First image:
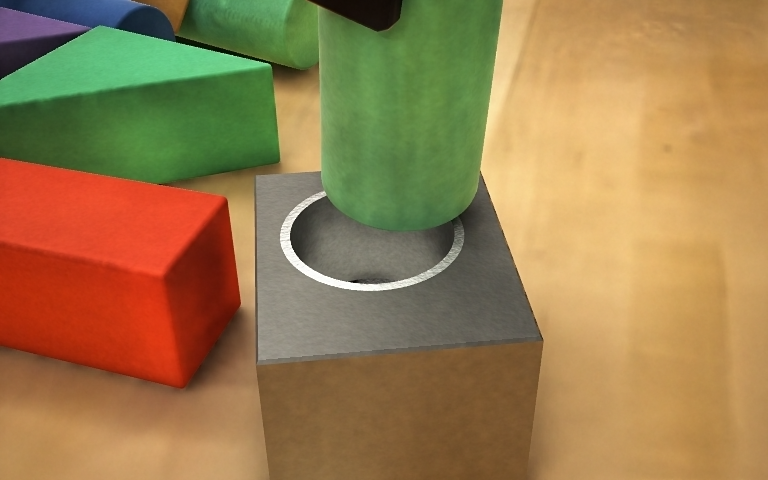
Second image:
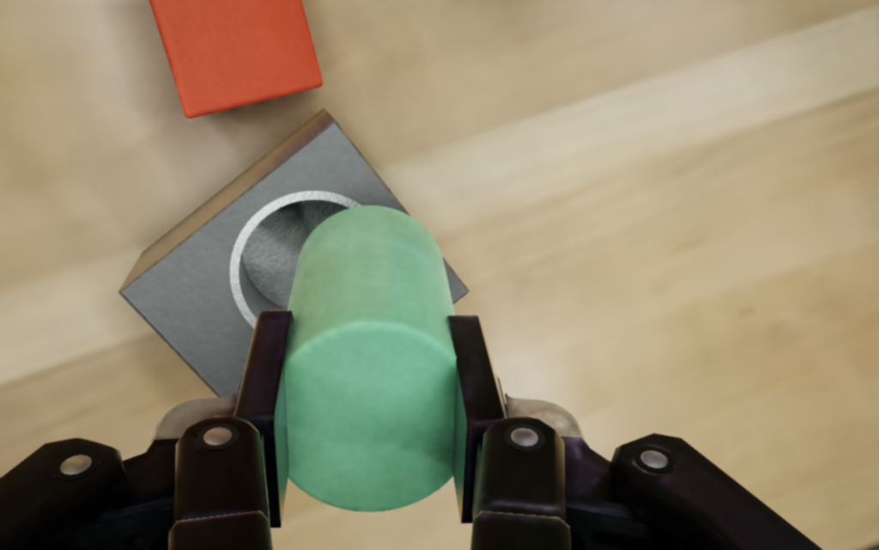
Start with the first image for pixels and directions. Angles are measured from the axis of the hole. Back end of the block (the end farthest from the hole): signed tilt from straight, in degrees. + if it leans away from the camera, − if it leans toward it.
-9°

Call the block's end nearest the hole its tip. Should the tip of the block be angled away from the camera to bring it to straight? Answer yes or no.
no

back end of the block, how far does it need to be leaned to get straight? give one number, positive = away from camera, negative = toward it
+9°

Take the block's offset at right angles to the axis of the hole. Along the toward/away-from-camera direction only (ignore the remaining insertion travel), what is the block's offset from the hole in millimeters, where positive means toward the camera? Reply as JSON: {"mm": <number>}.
{"mm": -12.4}

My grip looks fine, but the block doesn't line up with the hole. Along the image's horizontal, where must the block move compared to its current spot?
To the left of it.

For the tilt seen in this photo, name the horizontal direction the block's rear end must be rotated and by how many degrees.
Left, 2°
